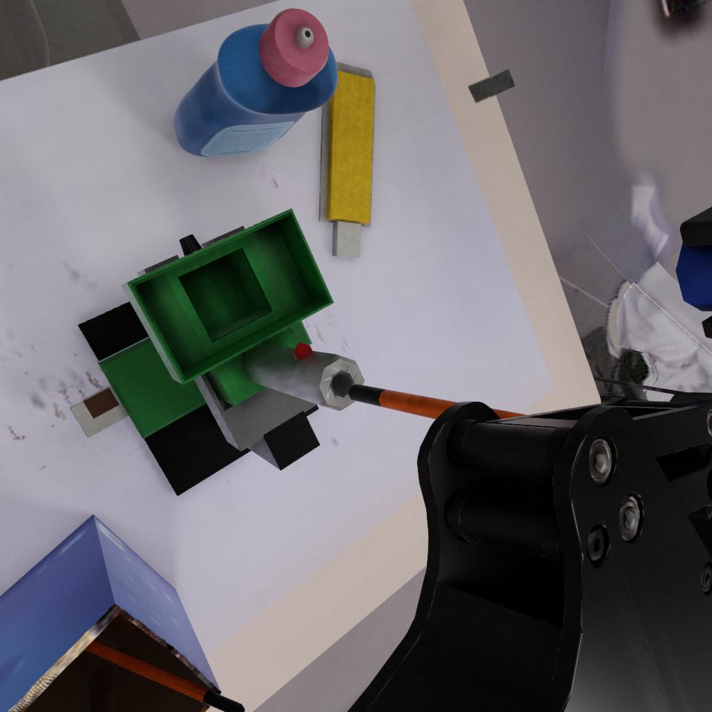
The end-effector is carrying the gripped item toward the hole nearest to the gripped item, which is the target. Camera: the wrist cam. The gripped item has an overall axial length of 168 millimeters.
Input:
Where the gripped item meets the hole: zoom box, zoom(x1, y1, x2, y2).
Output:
zoom(290, 350, 390, 450)
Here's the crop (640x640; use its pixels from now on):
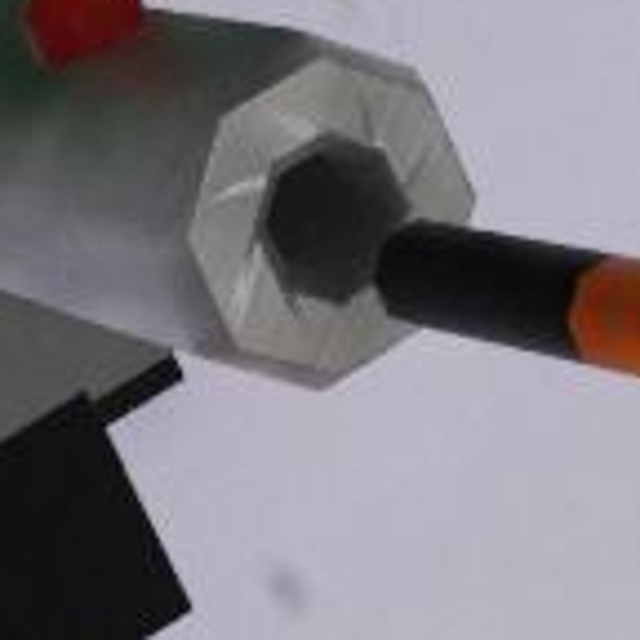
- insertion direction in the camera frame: [-0.47, -0.07, 0.88]
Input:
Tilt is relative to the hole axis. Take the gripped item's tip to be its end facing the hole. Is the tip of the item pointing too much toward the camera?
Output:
Yes
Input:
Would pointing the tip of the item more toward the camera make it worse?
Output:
Yes
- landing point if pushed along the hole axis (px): (361, 258)
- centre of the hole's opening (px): (334, 217)
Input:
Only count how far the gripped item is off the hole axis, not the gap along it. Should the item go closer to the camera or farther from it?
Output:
Closer
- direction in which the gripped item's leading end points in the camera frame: [-0.50, -0.05, 0.87]
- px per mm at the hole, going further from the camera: 12.8
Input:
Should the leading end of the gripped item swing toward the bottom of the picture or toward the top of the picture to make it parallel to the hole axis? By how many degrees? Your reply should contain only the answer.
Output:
1° up
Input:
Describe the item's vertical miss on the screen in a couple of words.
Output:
Too far down
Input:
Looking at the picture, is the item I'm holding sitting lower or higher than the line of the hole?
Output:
lower
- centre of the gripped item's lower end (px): (399, 268)
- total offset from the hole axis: 0.37 cm
